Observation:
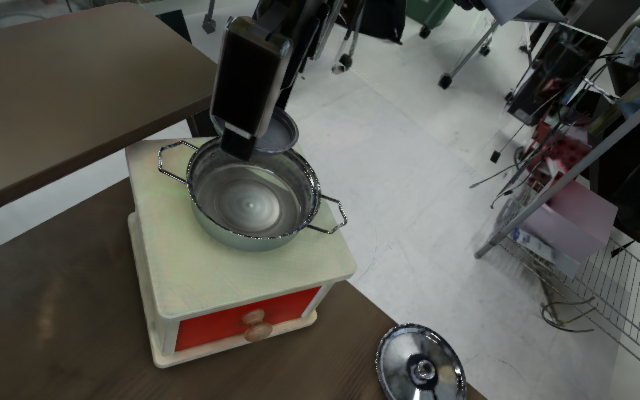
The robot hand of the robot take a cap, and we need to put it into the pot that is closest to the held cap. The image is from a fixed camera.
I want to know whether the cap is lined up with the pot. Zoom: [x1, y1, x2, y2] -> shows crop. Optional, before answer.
[80, 0, 380, 300]
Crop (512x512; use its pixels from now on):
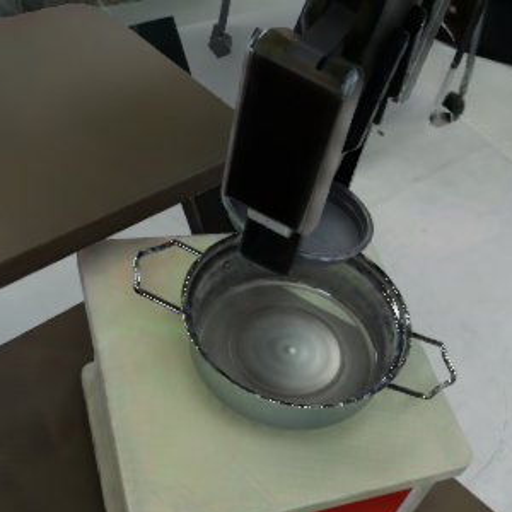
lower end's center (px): (295, 222)
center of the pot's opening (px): (302, 309)
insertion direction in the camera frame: [-0.32, 0.60, 0.73]
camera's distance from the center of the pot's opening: 31.4 cm
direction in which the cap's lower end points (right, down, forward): [-0.37, 0.69, 0.63]
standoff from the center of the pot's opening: 19 mm
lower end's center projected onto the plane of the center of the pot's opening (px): (286, 252)
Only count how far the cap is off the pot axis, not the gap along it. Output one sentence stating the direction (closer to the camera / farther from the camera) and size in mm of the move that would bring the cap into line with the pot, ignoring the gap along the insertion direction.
Move it 30 mm closer to the camera.
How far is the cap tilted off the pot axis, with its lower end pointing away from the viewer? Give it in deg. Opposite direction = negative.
-8
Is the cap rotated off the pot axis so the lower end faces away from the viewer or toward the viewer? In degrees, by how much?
toward, 8°
